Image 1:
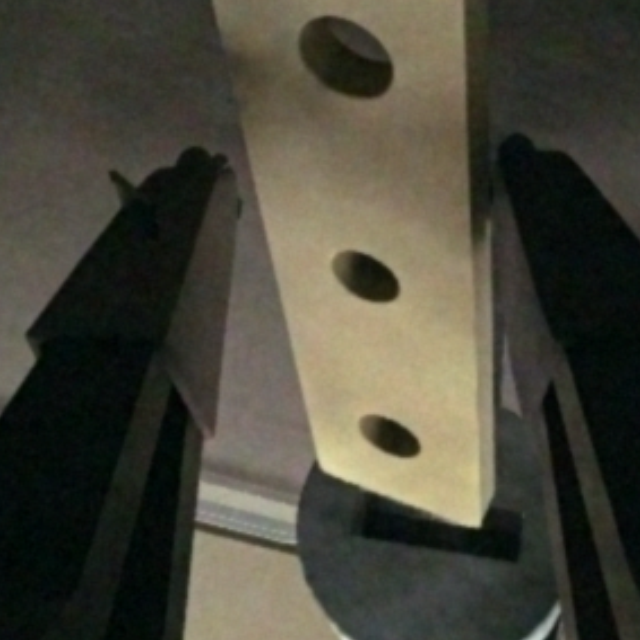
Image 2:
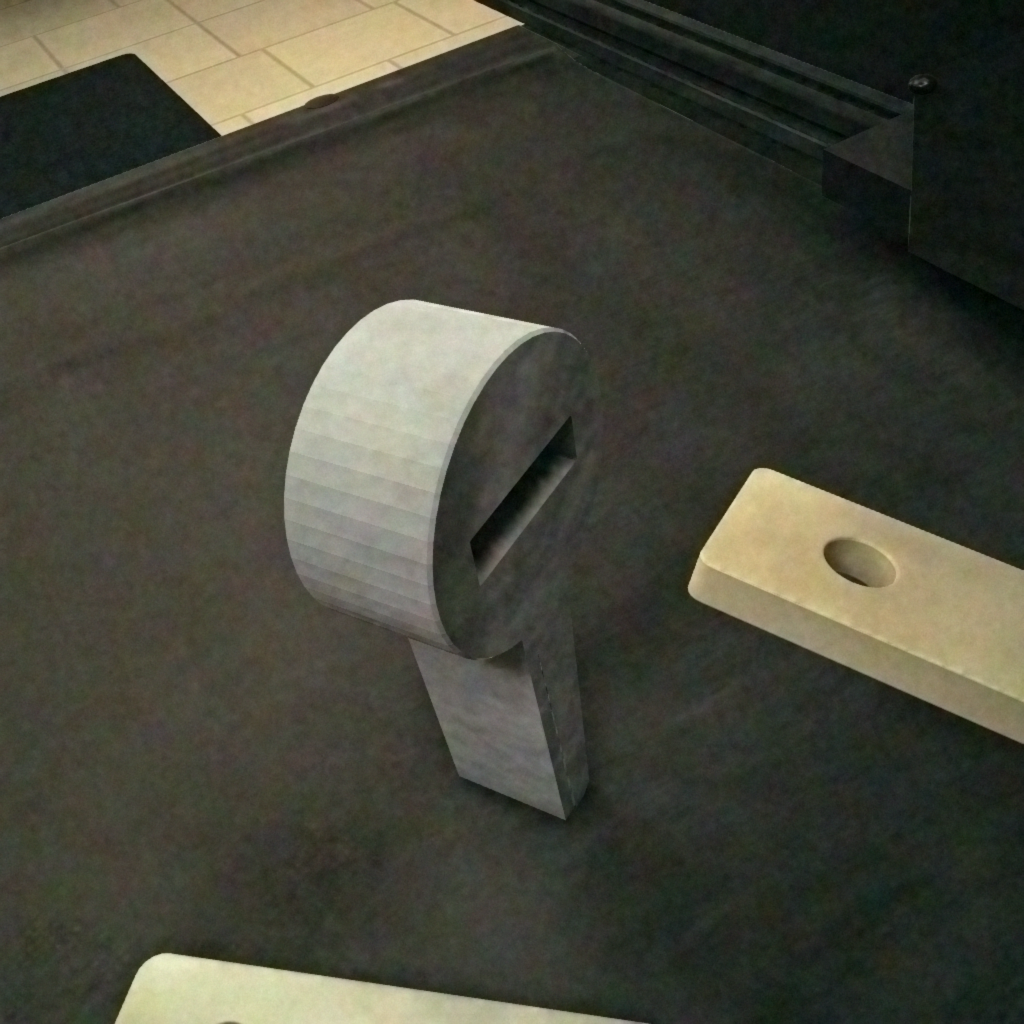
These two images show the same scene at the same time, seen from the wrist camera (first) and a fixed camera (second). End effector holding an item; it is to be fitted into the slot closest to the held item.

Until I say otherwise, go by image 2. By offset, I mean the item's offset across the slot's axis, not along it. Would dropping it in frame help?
Yes
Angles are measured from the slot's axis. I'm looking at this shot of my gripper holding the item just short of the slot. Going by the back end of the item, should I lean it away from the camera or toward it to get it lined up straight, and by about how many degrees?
Toward the camera, 12°
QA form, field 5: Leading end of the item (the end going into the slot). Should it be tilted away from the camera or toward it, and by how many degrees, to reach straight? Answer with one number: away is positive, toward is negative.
12°
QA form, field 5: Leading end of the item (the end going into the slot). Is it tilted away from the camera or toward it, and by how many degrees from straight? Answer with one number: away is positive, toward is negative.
-12°
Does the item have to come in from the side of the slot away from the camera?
Yes
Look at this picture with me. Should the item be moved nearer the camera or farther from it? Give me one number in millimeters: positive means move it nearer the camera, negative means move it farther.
+1.4 mm
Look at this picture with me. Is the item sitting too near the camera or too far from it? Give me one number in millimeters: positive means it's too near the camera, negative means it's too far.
-1.4 mm
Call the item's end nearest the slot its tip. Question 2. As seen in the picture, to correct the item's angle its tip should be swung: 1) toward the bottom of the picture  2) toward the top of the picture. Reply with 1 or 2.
1
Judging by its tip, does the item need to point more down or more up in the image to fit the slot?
down
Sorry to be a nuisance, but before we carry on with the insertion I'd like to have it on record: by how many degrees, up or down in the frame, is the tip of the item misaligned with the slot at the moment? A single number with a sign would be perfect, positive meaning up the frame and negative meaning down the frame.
+8°
